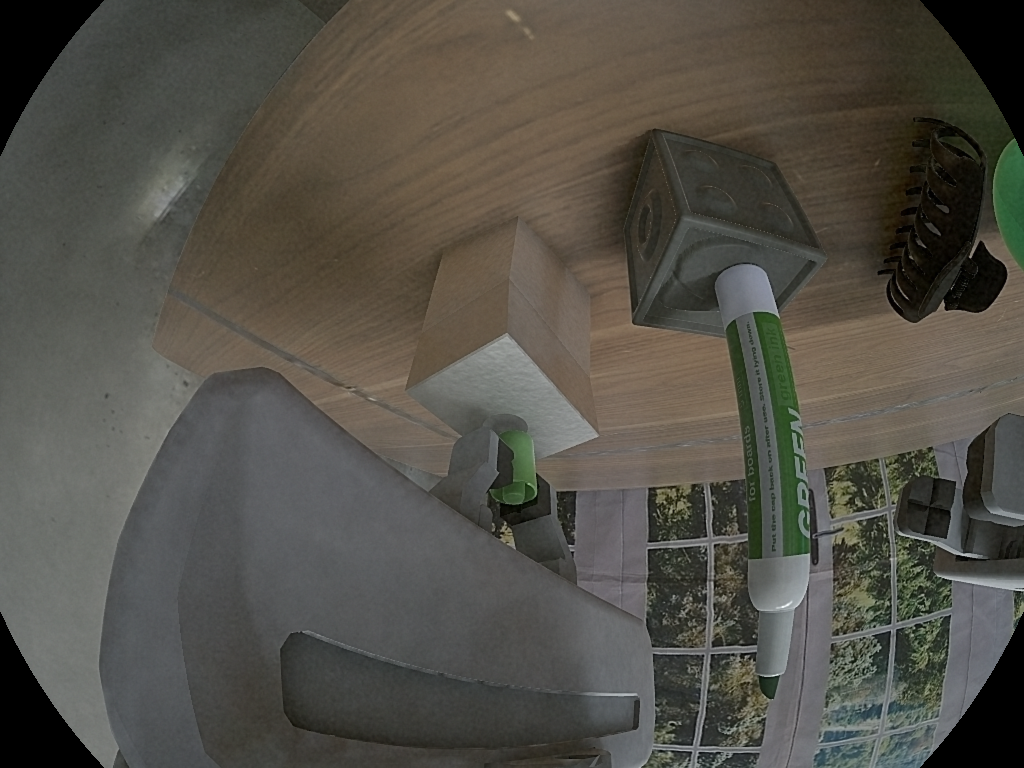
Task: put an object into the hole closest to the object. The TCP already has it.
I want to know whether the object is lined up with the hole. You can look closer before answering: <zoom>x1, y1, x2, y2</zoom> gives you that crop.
<zoom>450, 390, 580, 520</zoom>
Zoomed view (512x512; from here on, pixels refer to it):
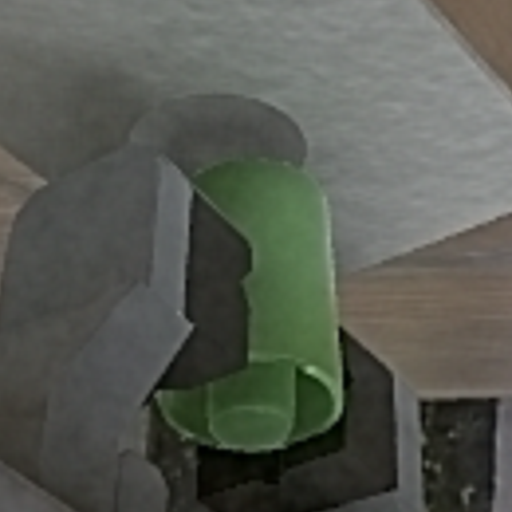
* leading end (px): (252, 206)
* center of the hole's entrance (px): (217, 149)
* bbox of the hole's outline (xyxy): [128, 93, 306, 201]
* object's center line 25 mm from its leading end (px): (250, 413)
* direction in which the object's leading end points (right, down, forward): [0.01, -0.67, 0.74]
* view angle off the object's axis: 51°
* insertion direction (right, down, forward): [0.01, -0.72, 0.70]
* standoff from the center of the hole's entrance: 3.8 mm
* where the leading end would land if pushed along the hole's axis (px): (252, 176)
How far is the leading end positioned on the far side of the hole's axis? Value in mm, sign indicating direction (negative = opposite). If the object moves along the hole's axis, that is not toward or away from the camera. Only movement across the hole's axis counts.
+4.5
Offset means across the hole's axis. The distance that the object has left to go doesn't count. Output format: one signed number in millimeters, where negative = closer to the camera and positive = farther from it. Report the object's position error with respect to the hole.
4.5
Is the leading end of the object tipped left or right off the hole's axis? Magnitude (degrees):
0°
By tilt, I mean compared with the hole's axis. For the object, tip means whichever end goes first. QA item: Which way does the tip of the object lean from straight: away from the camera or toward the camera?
The tip leans 4° away from the camera.
